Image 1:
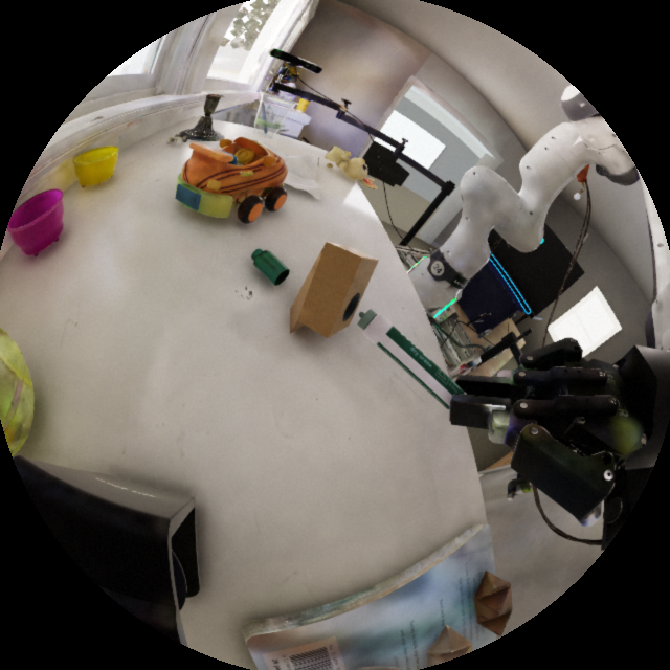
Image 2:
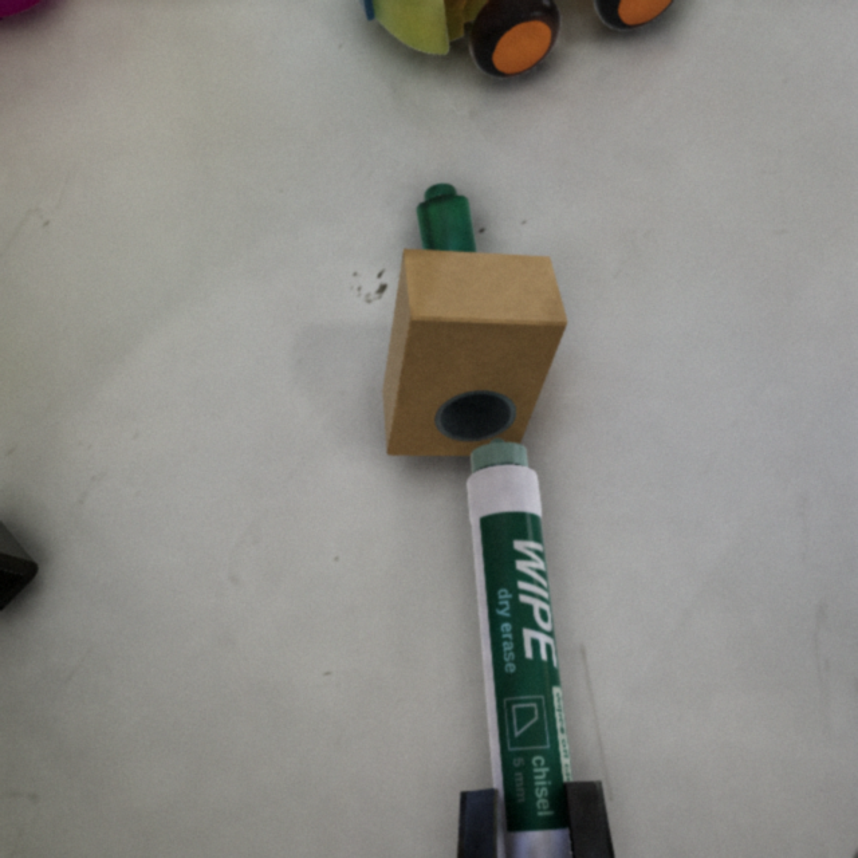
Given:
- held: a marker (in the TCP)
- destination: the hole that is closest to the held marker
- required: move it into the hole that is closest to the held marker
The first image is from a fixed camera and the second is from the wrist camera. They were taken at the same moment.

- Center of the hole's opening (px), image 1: (351, 307)
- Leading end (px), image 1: (359, 312)
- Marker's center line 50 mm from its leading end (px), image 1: (418, 365)
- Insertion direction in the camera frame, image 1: [-0.83, -0.49, 0.26]
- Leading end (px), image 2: (496, 438)
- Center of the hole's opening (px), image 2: (475, 417)
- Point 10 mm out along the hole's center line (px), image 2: (480, 450)
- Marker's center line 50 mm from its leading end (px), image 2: (518, 648)
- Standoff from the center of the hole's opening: 4.7 mm
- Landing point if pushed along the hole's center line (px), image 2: (494, 423)
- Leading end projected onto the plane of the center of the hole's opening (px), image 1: (353, 309)

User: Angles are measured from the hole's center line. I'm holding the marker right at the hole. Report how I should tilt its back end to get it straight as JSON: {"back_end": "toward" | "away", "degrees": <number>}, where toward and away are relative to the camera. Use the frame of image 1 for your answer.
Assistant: {"back_end": "toward", "degrees": 4.0}

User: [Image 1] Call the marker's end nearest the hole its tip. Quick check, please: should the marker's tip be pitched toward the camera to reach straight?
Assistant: No

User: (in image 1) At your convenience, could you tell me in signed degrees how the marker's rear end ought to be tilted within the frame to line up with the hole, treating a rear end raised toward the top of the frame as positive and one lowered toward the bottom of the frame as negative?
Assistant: +11.8°

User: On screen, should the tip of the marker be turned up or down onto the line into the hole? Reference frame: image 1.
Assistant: down

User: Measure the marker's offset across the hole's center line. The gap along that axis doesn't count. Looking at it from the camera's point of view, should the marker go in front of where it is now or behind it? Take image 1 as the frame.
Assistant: front

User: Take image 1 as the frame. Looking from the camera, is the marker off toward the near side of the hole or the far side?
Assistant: Far side
